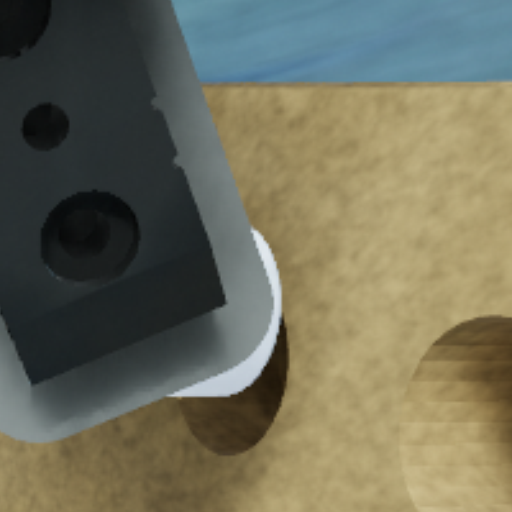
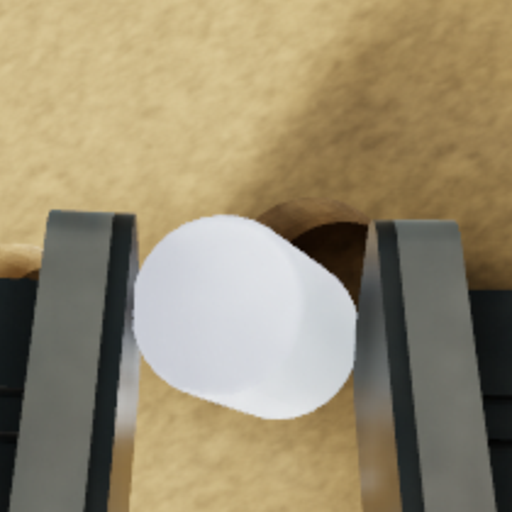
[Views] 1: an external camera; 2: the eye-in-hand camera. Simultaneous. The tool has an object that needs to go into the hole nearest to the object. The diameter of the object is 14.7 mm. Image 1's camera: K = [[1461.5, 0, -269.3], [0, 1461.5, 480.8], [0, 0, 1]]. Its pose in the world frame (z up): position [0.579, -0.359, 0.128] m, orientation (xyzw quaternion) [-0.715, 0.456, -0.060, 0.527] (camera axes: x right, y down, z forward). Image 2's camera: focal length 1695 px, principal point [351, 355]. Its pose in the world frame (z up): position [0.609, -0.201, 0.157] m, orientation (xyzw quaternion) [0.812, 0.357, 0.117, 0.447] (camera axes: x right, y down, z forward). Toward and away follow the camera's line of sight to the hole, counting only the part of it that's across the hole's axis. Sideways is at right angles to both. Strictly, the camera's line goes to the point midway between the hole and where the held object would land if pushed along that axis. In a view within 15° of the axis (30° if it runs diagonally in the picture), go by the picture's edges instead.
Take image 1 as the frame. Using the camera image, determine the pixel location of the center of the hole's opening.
[227, 361]

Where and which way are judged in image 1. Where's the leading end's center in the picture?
[229, 308]

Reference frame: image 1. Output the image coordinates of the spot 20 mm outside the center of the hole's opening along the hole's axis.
[19, 361]

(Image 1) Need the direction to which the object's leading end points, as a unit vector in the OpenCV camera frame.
[0.96, -0.03, 0.27]

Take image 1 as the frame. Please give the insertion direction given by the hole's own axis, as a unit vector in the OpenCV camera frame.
[0.96, -0.02, 0.28]

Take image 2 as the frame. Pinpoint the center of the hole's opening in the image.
[308, 285]

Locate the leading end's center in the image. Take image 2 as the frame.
[281, 338]

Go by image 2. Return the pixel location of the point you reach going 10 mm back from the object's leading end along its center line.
[249, 321]

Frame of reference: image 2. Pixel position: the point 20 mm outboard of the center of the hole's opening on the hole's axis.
[241, 244]

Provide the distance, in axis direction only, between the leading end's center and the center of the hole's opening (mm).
2.1

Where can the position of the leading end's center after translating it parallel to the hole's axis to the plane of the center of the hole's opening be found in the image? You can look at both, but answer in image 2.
[288, 341]

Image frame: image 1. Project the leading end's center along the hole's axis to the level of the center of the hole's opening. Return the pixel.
[251, 308]

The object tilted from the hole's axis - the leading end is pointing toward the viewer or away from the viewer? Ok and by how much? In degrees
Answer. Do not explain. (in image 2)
0°

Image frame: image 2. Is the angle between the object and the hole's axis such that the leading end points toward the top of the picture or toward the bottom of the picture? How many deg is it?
1° down

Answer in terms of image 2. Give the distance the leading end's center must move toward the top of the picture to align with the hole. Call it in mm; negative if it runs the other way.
5.4

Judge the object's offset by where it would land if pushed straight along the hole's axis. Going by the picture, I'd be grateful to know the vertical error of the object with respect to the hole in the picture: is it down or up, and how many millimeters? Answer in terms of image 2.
Down, 5.4 mm

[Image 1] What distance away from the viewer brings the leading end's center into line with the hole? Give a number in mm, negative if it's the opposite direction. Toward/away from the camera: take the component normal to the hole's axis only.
3.1
